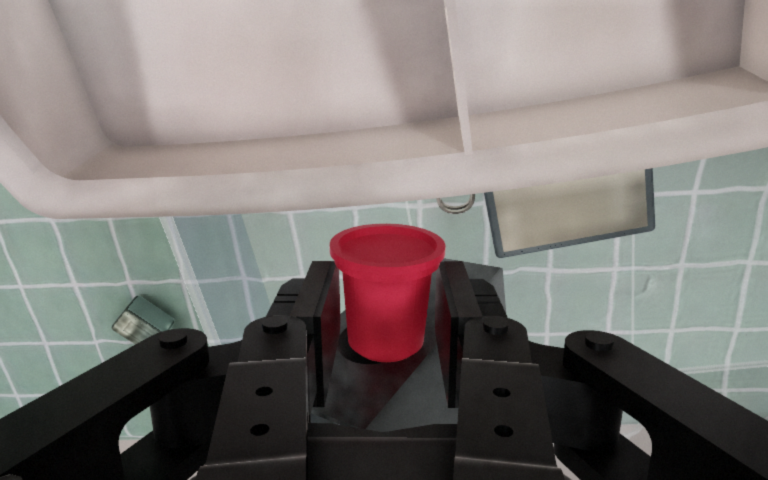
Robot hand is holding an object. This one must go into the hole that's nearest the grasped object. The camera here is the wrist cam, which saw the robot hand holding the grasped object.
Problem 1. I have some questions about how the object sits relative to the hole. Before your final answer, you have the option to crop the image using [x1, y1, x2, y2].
[270, 200, 510, 440]
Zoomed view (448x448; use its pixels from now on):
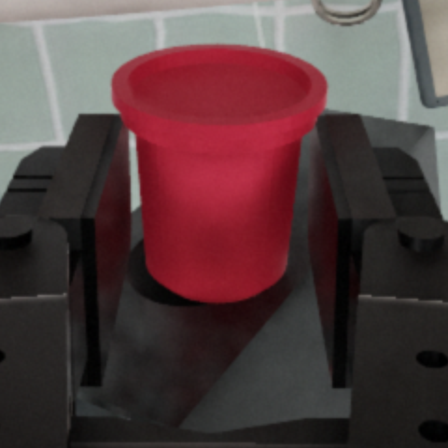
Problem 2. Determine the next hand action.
Swing the object's back end 10° left and 4° toward the camera, pivoting on its leading end. Shift the object 1.6 mm left and 7.2 mm away from the camera. Then push it straight in.
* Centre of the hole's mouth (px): (202, 256)
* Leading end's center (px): (216, 271)
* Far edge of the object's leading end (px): (208, 237)
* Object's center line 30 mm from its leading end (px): (219, 83)
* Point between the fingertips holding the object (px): (218, 194)
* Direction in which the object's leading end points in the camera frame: [-0.01, 0.93, 0.37]
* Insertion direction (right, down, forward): [0.16, 0.88, 0.44]
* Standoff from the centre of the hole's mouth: 2.0 mm
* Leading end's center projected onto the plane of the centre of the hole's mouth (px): (218, 281)
